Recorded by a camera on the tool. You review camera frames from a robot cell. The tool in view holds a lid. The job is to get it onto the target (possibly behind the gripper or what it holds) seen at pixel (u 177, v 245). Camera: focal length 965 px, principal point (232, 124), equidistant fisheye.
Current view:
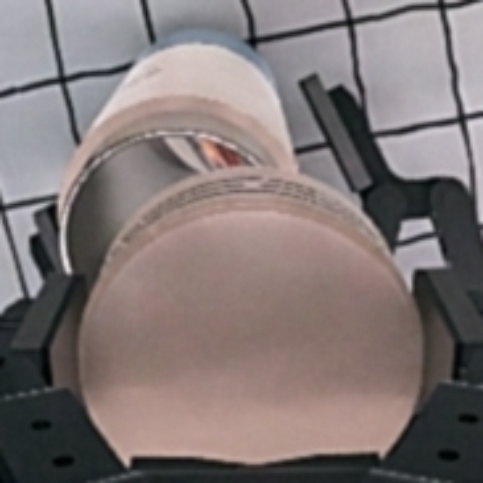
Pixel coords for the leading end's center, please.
(249, 316)
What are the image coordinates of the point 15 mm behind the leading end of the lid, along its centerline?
(250, 344)
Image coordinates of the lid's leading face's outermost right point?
(401, 322)
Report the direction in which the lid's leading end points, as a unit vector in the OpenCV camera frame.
[0.00, -0.17, 0.99]
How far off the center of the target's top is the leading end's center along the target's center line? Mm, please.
25.9 mm
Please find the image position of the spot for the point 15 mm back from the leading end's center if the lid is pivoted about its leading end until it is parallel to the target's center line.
(250, 347)
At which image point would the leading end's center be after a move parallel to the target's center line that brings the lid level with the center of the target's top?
(247, 271)
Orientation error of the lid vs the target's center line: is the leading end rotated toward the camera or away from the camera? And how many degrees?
Away, 3 degrees
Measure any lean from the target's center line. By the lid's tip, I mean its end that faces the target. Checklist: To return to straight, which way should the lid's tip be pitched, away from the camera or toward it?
The tip should be pitched 3° toward the camera.
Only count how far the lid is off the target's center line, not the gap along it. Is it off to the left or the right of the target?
right
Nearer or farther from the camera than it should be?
farther
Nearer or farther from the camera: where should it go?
nearer
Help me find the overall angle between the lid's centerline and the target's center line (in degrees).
3 degrees
